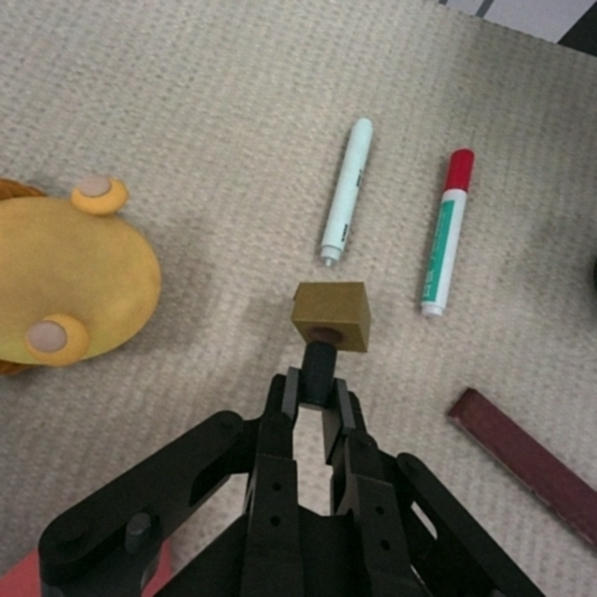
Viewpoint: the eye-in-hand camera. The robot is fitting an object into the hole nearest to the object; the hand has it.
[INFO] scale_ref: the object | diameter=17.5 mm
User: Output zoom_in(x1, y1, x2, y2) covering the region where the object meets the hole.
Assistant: zoom_in(270, 290, 410, 430)
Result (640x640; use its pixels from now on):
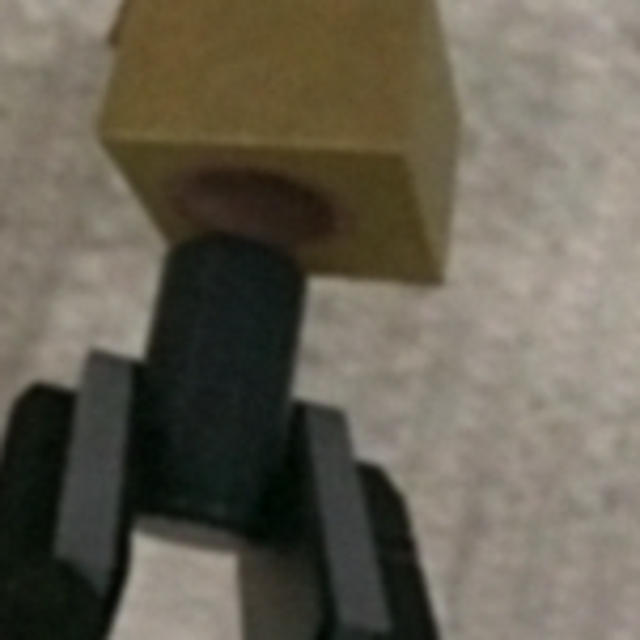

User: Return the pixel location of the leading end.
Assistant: (236, 261)

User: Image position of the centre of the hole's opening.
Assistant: (256, 207)

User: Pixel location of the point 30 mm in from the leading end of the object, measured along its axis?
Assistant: (192, 519)

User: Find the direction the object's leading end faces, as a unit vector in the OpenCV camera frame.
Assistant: [0.20, -0.85, 0.50]

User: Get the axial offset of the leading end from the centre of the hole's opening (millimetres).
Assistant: 3.3 mm

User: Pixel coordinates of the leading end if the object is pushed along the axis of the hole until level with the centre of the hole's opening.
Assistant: (241, 235)

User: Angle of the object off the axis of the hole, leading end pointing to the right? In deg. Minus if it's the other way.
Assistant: -0.7

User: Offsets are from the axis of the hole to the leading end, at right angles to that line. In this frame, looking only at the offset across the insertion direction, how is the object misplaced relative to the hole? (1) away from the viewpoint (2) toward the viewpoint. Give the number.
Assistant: 1
